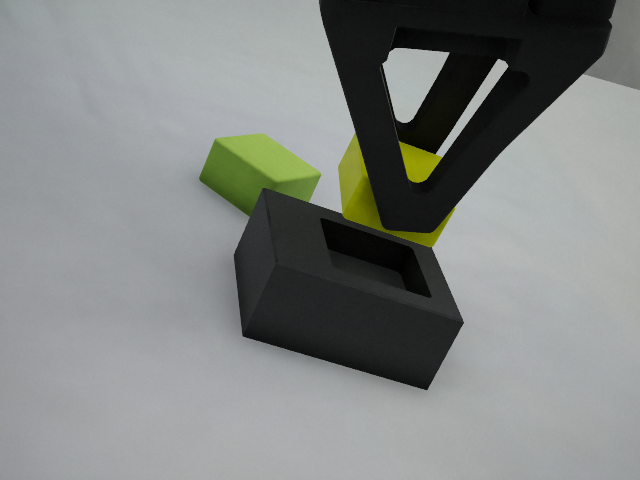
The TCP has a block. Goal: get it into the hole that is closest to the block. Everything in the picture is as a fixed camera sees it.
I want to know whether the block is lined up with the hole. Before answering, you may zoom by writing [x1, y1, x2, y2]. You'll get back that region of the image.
[260, 100, 470, 310]
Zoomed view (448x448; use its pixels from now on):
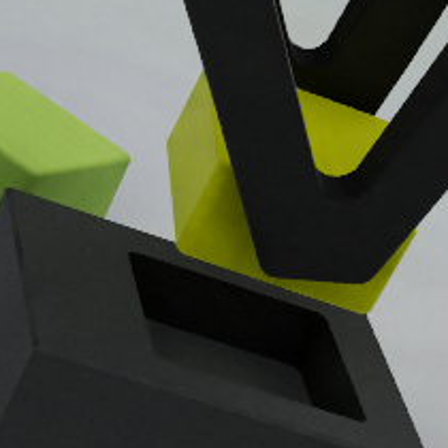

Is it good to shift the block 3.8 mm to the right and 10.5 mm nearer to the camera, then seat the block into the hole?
Not yet. Tilt the block's upper end 2 degrees to the left and 8 degrees further from the camera, pivoting on its leading end. Then make that move, and push it straight in.

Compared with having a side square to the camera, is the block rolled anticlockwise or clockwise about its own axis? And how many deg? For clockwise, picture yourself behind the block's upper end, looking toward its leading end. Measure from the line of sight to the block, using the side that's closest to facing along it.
19 degrees anticlockwise

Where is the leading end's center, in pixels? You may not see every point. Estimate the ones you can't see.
(264, 228)

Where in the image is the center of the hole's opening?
(244, 334)

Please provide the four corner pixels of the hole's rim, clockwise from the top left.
(126, 249), (325, 314), (369, 424), (154, 356)

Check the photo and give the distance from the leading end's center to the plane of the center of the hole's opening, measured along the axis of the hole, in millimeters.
10.8

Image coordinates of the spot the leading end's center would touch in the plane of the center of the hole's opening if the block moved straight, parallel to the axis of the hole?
(231, 295)

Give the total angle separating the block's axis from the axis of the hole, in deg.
8
